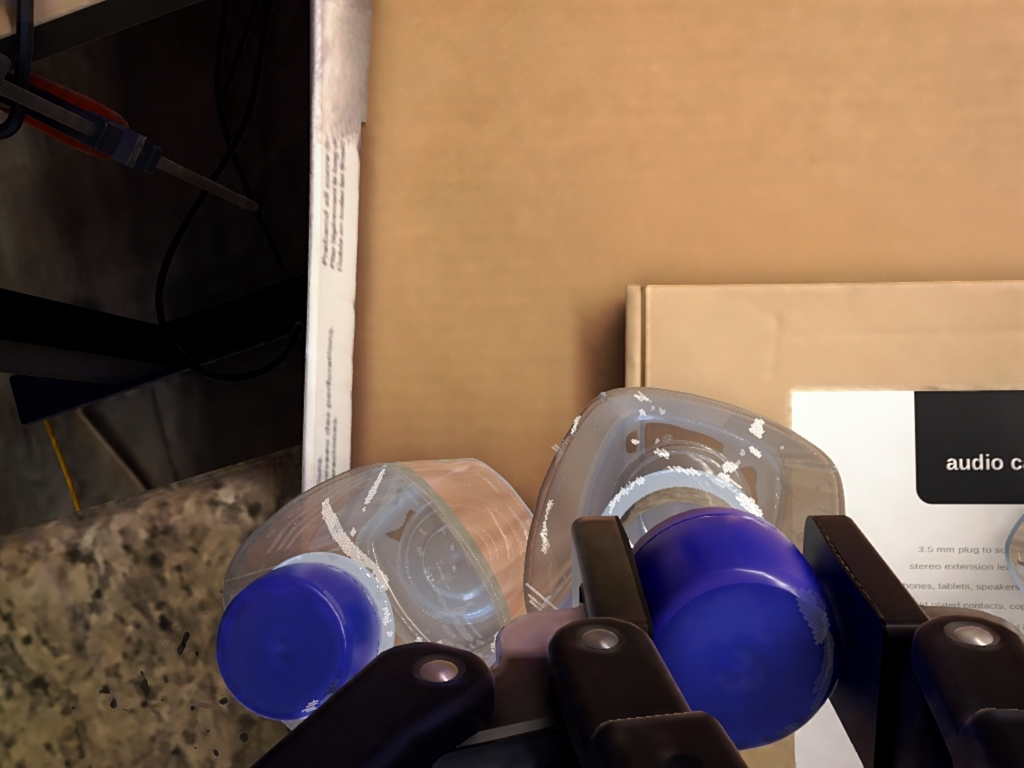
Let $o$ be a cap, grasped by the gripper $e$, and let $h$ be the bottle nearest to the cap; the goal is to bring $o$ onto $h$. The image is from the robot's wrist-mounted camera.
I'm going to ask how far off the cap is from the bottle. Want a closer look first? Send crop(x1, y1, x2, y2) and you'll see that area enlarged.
crop(520, 448, 840, 768)
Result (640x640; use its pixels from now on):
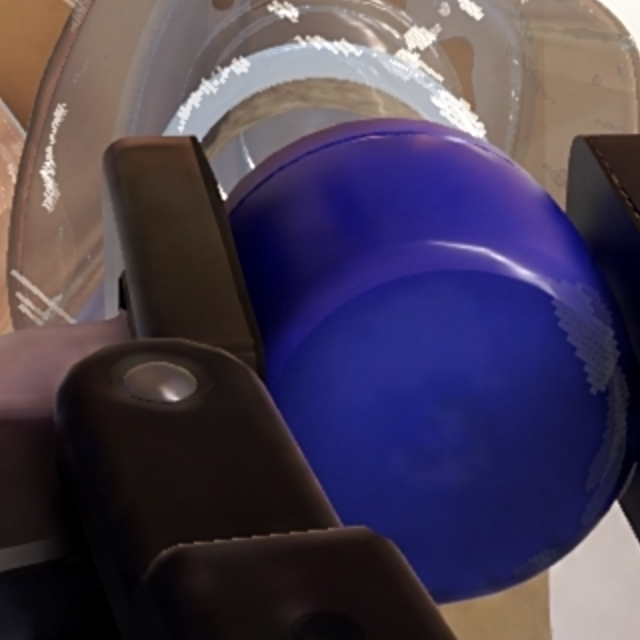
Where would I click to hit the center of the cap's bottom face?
[376, 291]
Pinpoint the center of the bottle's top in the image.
[323, 246]
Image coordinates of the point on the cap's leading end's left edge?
[184, 302]
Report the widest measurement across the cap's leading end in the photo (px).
385 px
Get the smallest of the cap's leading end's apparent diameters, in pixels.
344 px
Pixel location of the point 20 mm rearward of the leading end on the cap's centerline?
[437, 423]
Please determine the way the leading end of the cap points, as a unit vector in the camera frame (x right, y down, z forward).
[-0.03, -0.26, 0.96]
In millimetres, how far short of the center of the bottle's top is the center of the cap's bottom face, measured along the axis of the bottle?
Unclear when looking along the axis: roughly 3 to 23 mm. A look from the side would help.
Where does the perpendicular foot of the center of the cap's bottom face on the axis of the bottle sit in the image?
[324, 263]
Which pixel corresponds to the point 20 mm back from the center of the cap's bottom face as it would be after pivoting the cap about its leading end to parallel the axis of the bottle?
[385, 329]
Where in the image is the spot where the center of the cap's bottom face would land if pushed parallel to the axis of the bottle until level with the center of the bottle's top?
[372, 272]
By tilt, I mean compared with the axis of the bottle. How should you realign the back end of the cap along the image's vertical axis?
Tilt it up
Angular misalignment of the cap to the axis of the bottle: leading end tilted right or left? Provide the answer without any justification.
left
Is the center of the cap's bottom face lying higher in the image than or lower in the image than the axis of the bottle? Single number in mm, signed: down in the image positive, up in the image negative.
2.0
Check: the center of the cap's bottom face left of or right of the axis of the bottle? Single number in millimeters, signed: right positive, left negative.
3.9
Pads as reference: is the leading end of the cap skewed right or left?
left
